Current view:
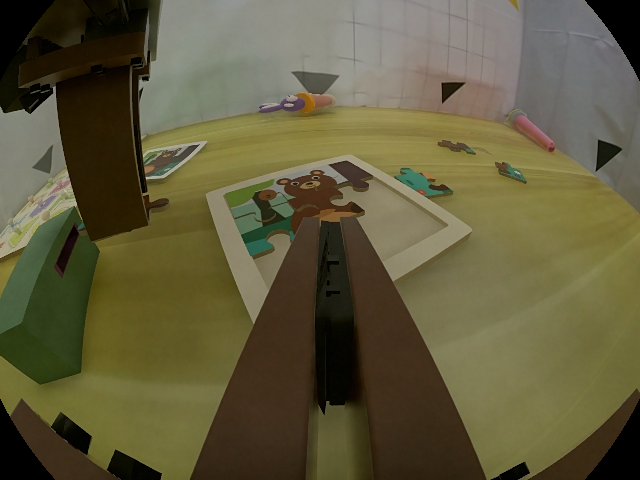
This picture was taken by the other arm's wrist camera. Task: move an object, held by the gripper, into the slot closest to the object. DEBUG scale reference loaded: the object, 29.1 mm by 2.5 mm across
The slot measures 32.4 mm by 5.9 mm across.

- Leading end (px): (78, 230)
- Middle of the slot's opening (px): (68, 247)
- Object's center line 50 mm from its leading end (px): (169, 202)
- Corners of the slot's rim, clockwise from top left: (74, 225), (79, 233), (63, 273), (56, 263)
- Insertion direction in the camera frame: [-0.87, 0.34, -0.37]
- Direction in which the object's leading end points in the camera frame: [-0.81, 0.26, -0.52]
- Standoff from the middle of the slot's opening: 10.4 mm
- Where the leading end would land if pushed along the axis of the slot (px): (64, 237)
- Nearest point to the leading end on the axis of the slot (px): (82, 239)
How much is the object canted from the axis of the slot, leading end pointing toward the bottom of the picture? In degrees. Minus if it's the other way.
-6
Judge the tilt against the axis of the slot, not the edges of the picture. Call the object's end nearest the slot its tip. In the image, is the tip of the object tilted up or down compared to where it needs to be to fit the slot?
up
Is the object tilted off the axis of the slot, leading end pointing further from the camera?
No
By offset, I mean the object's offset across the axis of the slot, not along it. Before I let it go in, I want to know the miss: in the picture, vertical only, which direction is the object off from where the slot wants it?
Up
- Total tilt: 10°
